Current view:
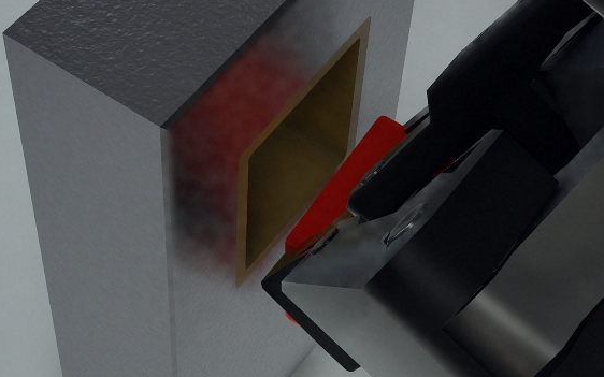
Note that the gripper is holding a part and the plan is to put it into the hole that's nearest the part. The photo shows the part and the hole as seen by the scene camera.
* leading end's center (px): (330, 217)
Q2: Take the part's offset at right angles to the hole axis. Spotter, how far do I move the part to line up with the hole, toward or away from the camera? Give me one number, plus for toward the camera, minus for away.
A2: +15 mm
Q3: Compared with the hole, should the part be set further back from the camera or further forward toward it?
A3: Further forward
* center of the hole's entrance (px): (301, 156)
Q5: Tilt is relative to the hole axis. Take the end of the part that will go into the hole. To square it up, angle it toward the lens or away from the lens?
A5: Away from the lens
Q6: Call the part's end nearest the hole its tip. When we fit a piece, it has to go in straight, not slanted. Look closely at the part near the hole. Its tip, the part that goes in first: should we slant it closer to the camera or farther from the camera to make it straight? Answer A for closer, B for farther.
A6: B
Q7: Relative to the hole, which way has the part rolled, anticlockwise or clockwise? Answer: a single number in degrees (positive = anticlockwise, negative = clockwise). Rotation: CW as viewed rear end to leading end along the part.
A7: +7
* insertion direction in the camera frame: [-0.82, -0.49, 0.29]
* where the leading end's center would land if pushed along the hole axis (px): (306, 203)
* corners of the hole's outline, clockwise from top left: (360, 35), (346, 156), (245, 271), (248, 156)
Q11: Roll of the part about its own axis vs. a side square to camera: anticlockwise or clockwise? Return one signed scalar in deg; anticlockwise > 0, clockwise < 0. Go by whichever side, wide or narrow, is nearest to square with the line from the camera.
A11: -25
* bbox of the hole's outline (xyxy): [245, 35, 360, 271]
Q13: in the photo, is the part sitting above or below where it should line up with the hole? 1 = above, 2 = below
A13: 2
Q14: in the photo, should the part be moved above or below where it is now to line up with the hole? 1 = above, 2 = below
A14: 1
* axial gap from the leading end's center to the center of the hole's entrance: 5 mm
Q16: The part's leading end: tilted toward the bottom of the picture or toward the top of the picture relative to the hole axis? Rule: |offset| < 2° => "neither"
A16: neither
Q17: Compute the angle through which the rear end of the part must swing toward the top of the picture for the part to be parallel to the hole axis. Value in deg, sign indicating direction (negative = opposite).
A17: 0
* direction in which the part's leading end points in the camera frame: [-0.83, -0.50, 0.25]
